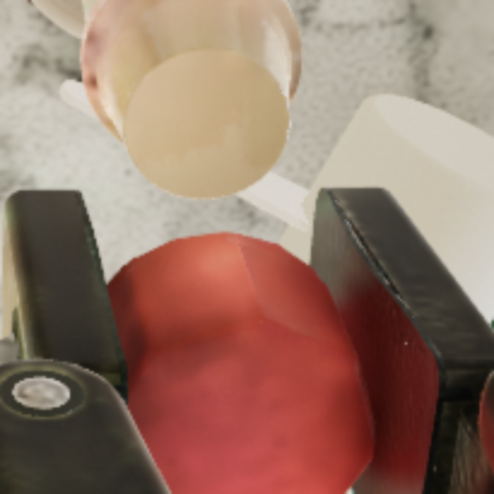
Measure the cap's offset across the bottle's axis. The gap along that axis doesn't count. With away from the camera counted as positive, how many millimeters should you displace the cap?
-6.4 mm
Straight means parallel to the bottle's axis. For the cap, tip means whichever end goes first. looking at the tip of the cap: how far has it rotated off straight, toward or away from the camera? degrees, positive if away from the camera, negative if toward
-5°
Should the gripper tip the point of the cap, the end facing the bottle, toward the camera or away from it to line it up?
Away from it
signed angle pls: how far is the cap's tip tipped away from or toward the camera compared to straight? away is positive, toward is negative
-5°
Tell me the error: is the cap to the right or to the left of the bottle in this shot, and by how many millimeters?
To the left, 4.3 millimeters
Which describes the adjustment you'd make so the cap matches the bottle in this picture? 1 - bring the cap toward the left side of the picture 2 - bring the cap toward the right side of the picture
2
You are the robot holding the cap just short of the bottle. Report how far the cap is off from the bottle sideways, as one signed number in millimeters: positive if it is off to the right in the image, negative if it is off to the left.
-4.3 mm
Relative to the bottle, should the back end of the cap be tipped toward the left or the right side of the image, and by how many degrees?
Toward the left side, 4 degrees
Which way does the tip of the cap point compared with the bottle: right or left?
Left
